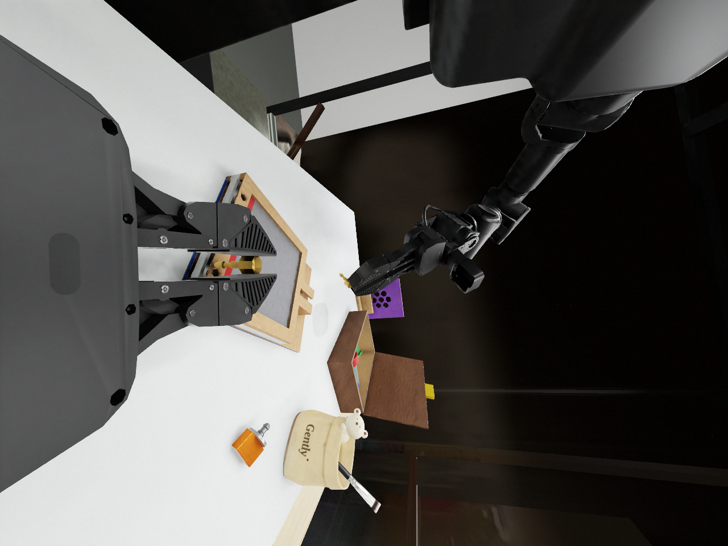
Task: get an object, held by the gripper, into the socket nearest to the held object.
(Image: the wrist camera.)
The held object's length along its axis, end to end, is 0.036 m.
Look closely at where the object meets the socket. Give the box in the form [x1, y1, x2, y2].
[200, 220, 300, 320]
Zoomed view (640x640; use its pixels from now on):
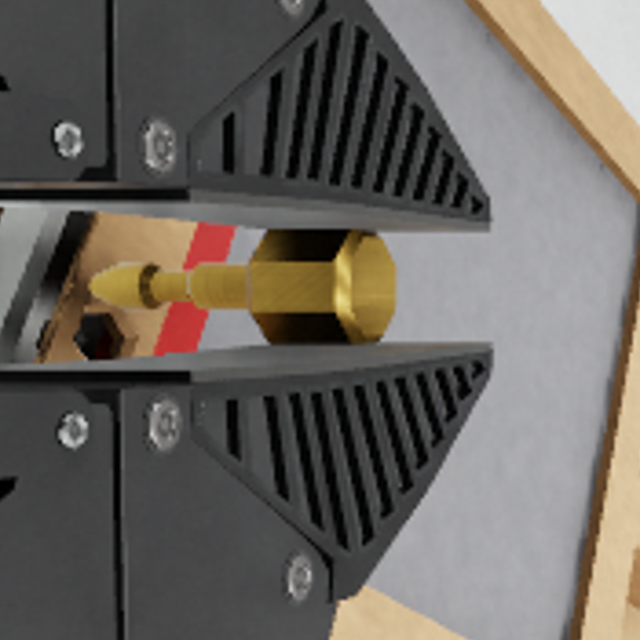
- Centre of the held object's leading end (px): [94, 286]
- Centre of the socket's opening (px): [106, 338]
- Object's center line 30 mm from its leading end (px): [323, 286]
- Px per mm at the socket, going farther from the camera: 6.2
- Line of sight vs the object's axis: 56.2°
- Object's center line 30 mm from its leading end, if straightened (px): [295, 261]
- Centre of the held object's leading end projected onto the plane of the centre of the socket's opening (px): [87, 287]
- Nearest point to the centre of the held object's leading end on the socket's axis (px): [113, 338]
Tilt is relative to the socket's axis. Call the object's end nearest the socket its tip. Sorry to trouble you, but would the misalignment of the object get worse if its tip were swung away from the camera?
No
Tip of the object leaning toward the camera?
Yes
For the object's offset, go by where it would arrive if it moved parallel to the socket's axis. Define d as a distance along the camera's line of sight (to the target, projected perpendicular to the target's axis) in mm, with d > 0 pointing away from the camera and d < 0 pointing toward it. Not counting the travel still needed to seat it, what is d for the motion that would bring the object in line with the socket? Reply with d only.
1.6
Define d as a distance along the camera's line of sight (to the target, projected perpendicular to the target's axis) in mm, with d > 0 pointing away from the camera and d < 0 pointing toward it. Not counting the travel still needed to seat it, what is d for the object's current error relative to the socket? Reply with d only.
-1.6
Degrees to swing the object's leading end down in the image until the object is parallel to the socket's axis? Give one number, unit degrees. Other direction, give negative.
6.9
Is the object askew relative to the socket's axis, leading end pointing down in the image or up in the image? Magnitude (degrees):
Up, 6.9°
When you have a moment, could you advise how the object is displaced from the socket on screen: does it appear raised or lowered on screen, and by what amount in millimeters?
Raised, 6.9 mm
